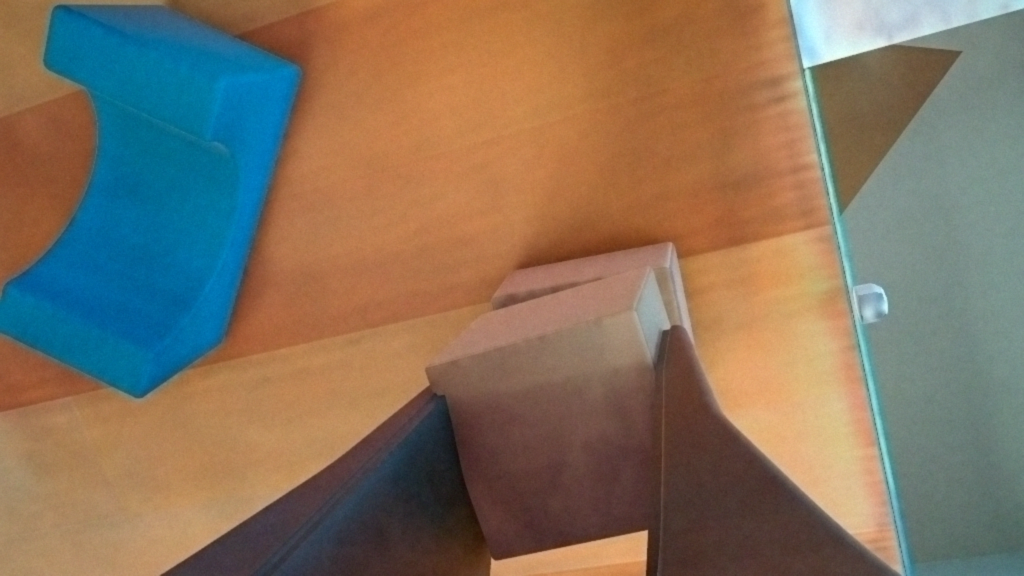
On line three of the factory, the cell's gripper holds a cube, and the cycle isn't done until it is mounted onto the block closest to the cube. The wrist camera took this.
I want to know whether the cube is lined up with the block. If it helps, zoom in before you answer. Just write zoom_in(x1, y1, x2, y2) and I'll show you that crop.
zoom_in(420, 140, 780, 500)
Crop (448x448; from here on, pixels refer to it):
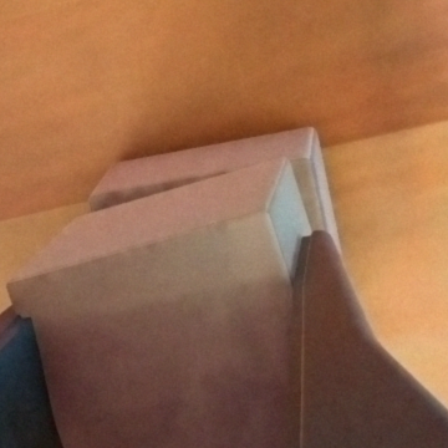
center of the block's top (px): (219, 278)
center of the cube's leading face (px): (212, 291)
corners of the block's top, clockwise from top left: (83, 195), (313, 154), (355, 361), (135, 388)
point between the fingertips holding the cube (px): (184, 275)
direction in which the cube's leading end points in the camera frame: [0.22, -0.21, 0.95]
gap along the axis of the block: 4.1 mm
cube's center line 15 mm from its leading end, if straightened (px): (196, 341)
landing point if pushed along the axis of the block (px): (215, 279)
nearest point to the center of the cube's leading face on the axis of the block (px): (215, 290)
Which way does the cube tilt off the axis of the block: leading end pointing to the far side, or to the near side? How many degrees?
far side, 5°
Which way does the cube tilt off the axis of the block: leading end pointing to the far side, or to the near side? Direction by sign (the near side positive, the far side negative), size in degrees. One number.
-5
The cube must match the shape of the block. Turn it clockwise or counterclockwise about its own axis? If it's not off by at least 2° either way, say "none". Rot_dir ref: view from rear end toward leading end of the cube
clockwise
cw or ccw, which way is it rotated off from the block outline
ccw
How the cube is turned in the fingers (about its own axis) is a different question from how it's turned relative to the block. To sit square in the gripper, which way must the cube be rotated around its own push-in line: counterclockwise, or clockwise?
It must be rotated clockwise, by 6 degrees.
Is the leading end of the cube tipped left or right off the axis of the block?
right
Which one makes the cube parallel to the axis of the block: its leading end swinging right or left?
left
